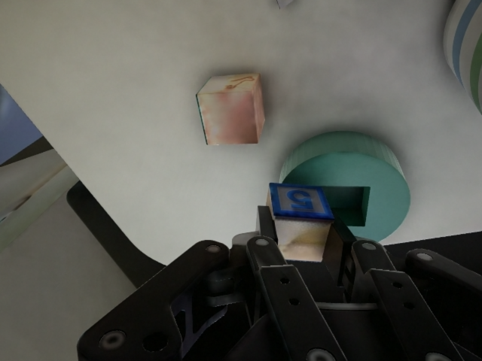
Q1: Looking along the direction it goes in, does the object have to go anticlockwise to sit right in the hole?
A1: Yes
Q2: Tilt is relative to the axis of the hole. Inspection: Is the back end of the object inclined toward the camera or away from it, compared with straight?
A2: The back end is inclined 3° toward the camera.
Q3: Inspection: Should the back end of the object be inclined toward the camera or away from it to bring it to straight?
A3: The back end should be inclined 3° away from the camera.
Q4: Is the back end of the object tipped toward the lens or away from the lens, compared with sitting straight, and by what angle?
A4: Toward the lens, 3°
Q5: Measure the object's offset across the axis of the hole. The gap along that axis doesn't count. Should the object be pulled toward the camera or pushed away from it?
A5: pushed
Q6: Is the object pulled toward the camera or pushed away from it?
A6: pulled
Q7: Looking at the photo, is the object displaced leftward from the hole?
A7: Yes
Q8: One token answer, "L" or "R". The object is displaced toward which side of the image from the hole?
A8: L
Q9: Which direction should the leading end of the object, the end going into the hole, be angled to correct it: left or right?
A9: right
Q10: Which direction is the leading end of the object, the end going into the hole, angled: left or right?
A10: left
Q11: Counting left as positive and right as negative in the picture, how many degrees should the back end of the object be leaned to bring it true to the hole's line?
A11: 11°
